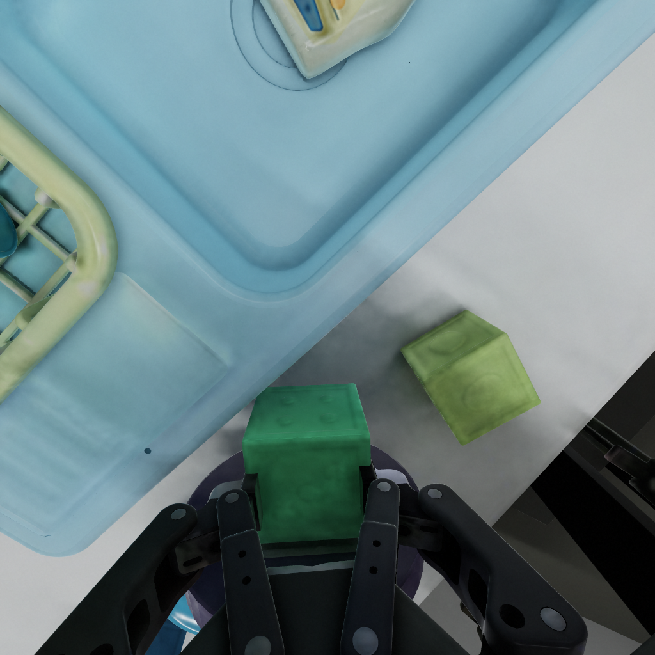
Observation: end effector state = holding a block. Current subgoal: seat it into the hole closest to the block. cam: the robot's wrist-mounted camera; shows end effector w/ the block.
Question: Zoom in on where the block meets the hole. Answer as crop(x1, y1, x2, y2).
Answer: crop(170, 330, 420, 580)
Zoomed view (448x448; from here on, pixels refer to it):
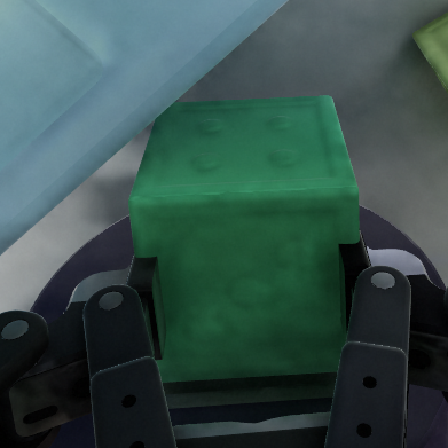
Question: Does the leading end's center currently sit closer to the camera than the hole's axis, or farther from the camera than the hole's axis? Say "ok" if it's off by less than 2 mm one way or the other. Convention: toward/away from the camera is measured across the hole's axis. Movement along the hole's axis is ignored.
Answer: Closer
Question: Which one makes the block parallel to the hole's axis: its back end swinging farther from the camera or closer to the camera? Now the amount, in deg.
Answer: Closer, 3°
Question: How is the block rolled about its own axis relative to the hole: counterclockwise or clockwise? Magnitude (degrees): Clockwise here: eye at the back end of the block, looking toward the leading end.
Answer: 0°
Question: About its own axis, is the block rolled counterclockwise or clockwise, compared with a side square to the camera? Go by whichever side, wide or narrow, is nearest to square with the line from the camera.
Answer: Clockwise
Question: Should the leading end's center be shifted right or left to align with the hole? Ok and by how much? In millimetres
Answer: Left, 5.4 mm
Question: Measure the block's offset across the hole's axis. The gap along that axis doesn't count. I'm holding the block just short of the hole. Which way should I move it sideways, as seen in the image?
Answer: Left.
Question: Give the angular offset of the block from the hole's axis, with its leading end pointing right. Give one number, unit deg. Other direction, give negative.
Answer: -1
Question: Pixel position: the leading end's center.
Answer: [255, 303]
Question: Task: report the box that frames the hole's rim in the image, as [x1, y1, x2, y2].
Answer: [127, 238, 342, 397]
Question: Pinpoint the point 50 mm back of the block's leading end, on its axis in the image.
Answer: [248, 152]
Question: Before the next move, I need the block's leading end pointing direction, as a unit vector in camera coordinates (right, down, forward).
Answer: [0.03, 0.96, 0.26]
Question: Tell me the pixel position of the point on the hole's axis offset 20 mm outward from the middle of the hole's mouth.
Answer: [233, 252]
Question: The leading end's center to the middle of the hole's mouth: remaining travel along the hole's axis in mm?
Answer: 4.6 mm
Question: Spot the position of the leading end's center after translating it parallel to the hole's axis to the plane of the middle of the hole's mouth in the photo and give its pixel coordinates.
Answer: [256, 315]
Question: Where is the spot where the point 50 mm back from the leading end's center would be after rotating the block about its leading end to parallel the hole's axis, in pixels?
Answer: [245, 156]
